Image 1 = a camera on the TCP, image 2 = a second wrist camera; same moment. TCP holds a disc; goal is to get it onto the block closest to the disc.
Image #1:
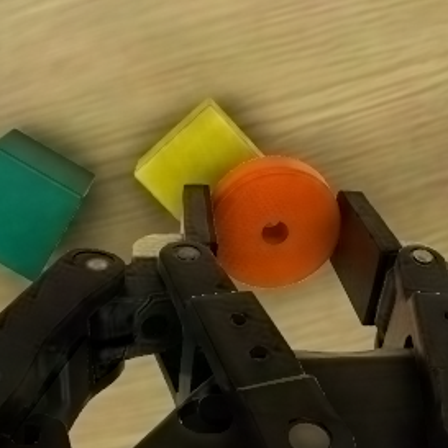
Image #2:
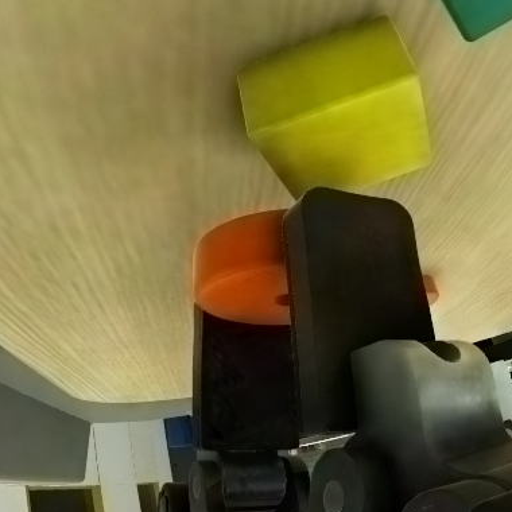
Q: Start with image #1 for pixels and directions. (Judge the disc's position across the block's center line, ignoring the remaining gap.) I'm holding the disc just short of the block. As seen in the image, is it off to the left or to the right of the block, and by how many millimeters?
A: To the right, 16 mm

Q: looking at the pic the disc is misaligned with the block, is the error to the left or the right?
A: to the right

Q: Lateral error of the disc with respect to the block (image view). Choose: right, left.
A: Right

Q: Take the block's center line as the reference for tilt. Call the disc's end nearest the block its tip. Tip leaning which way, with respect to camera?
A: Toward the camera.

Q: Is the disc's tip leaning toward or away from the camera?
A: It's leaning toward the camera.

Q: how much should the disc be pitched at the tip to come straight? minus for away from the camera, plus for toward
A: -8°

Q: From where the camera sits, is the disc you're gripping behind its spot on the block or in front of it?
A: Behind
